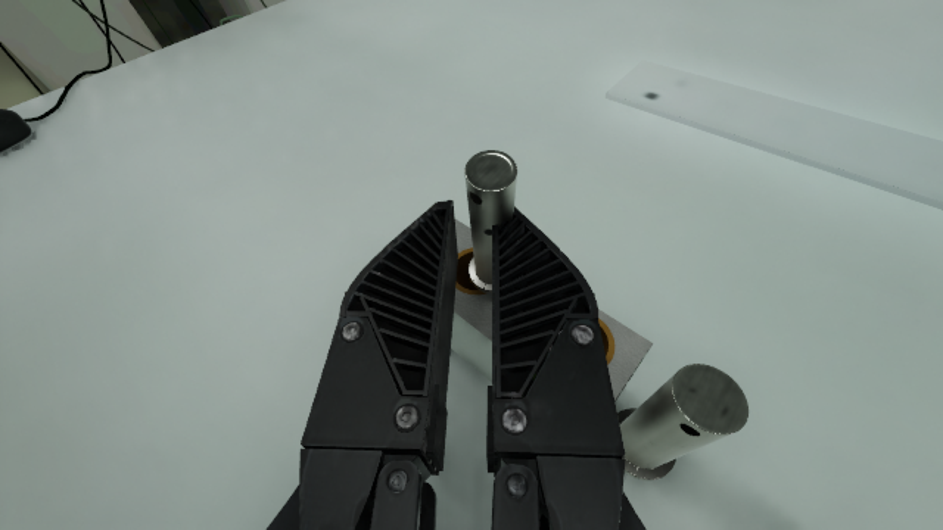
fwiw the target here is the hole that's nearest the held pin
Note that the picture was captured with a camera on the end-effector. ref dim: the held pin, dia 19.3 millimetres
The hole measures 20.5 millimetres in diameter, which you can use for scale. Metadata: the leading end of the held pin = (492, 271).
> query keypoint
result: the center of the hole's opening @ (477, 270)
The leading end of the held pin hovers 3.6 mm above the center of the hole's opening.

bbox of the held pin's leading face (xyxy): [468, 250, 515, 294]
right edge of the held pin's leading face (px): (515, 270)
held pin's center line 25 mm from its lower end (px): (491, 242)
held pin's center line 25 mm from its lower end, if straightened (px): (491, 231)
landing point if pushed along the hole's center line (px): (492, 276)
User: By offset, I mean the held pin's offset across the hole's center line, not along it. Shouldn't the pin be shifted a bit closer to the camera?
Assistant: No
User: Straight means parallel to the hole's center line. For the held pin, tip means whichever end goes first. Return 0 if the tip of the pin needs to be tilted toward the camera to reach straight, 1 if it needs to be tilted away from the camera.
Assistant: 0
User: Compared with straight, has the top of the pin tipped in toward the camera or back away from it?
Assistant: It has tipped 11 degrees in toward the camera.
